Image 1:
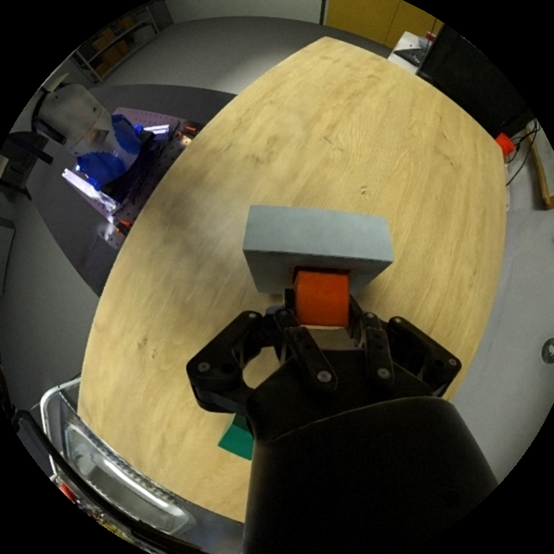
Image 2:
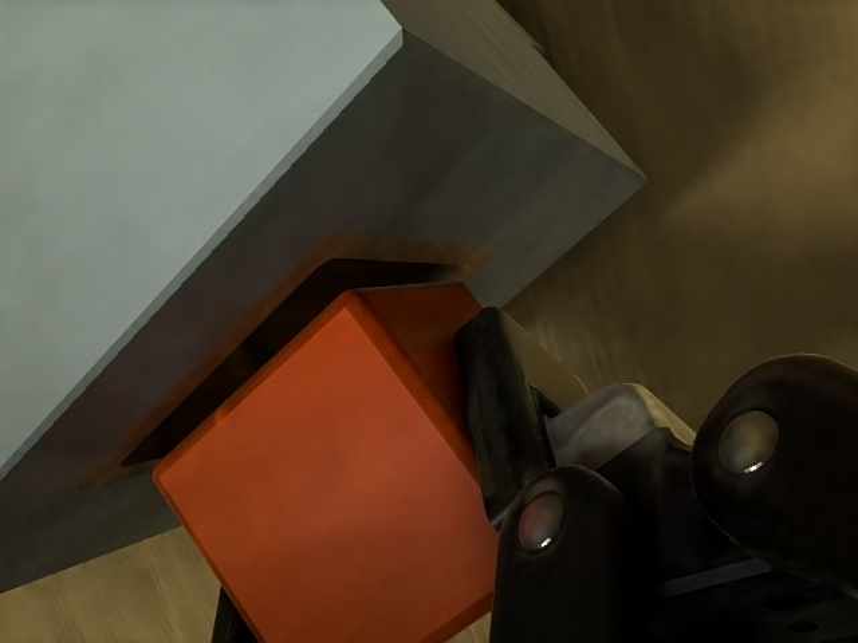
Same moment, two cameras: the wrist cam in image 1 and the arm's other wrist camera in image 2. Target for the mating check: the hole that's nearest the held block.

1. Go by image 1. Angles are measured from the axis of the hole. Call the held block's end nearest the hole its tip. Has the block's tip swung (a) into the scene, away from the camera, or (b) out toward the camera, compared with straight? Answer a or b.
b
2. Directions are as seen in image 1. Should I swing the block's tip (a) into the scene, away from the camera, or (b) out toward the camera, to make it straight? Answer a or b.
a
